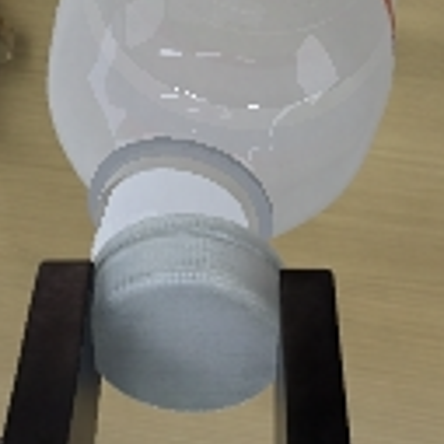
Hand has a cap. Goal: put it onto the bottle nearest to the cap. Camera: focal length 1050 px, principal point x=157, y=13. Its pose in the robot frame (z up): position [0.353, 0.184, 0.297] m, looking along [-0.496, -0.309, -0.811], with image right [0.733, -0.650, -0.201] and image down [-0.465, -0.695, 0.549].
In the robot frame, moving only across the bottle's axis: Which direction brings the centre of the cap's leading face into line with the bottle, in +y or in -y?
+y

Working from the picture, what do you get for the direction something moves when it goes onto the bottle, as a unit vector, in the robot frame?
[0.00, 0.00, -1.00]

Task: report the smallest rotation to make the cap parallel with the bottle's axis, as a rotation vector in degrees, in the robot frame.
[-4, -7, 0]

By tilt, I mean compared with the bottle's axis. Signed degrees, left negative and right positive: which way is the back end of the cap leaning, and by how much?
+7°

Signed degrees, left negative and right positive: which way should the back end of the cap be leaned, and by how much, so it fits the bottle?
-7°

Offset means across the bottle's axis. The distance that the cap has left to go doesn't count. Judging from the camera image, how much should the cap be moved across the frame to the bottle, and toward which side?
4.1 mm toward the left

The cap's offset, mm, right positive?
4.1 mm

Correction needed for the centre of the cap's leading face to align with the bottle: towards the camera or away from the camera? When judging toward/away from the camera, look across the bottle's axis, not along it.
away

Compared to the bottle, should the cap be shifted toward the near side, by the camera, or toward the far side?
Toward the far side, 3.1 mm.
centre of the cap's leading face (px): x=189, y=285
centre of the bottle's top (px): x=164, y=267
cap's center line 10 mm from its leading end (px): x=186, y=342
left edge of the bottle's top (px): x=91, y=247
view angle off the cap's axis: 47 deg
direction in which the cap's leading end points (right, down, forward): [0.07, -0.54, 0.84]
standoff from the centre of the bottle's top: 4.8 mm
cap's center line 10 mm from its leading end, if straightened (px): x=176, y=342
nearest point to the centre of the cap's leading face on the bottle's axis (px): x=158, y=292
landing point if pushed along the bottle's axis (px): x=195, y=260
